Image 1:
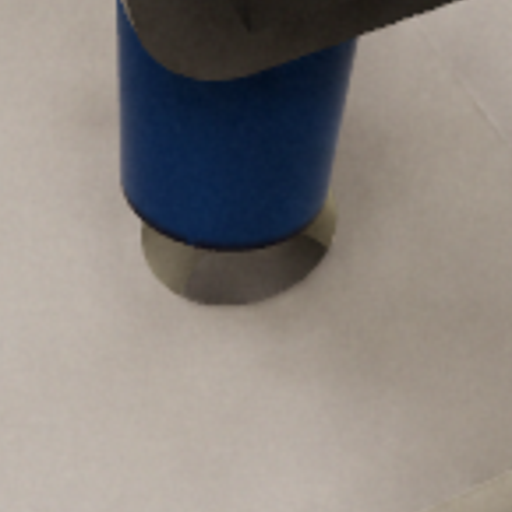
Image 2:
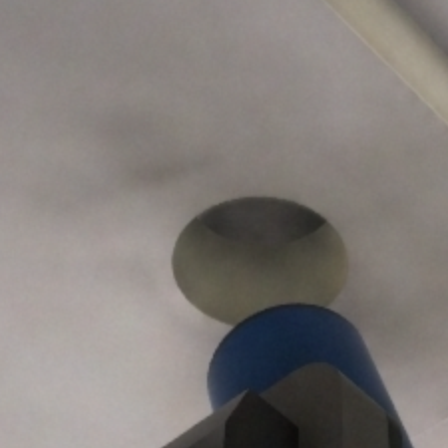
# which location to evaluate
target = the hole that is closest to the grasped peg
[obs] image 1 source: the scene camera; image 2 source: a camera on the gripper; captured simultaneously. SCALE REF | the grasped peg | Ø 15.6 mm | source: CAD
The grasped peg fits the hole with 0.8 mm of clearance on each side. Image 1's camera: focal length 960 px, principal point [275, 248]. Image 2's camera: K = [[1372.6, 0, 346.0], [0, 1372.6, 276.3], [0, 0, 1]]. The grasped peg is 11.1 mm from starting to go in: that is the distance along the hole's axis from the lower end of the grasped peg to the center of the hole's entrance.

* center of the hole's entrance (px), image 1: [237, 220]
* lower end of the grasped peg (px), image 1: [224, 181]
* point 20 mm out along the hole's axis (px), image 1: [183, 55]
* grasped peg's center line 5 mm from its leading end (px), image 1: [229, 129]
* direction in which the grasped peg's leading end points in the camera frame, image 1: [-0.10, 0.69, 0.72]
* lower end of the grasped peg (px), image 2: [288, 373]
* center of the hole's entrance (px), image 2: [260, 266]
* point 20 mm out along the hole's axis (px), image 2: [255, 415]
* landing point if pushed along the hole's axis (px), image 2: [288, 294]
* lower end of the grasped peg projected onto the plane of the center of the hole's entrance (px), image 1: [251, 261]

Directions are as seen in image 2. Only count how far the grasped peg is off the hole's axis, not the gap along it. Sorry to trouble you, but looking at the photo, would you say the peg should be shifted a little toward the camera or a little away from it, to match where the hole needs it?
toward

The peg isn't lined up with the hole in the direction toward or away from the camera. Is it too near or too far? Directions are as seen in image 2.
Too far

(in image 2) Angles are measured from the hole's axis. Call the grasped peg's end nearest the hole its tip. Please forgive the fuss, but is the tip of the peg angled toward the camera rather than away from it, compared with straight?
No

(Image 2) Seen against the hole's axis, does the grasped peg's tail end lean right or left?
right

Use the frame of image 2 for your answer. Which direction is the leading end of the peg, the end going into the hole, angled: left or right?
left

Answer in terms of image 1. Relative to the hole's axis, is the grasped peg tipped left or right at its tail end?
right

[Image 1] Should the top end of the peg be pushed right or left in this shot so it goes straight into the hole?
Left.
